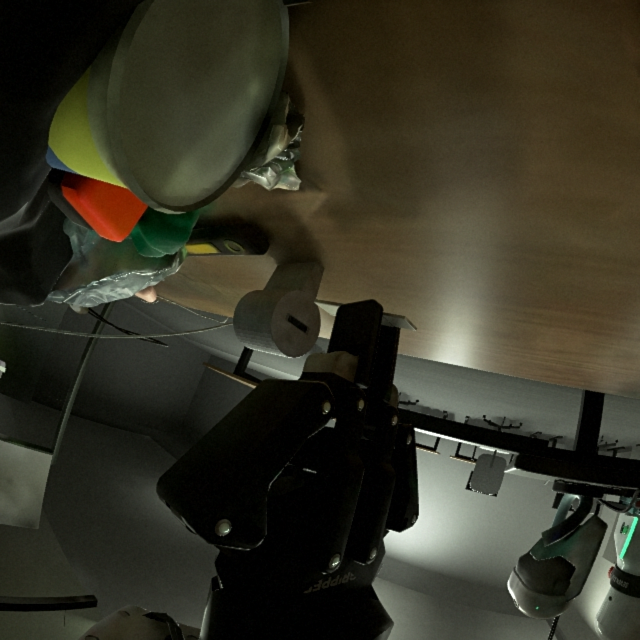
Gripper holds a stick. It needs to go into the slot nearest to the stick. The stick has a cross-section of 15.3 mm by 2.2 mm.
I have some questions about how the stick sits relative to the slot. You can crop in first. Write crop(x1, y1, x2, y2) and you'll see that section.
crop(260, 180, 480, 400)
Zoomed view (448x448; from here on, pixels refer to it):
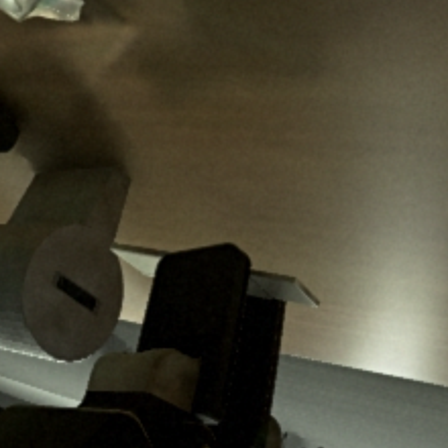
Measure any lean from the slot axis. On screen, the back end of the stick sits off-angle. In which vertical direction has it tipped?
Down
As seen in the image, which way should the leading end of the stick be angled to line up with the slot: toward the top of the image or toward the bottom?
bottom
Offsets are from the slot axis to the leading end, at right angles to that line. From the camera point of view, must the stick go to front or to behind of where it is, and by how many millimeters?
To behind, 6 mm
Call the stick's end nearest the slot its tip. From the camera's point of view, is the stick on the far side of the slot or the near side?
The near side
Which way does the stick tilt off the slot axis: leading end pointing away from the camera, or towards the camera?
Away
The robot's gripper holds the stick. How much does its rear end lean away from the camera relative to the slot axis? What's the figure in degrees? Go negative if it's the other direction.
-6
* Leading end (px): [128, 258]
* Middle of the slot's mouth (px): [77, 293]
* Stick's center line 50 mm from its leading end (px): [286, 289]
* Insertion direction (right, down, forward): [-0.73, -0.06, 0.68]
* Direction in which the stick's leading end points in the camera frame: [-0.65, -0.16, 0.75]
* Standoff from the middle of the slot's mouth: 25 mm
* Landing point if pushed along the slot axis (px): [63, 255]
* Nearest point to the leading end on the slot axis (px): [141, 300]
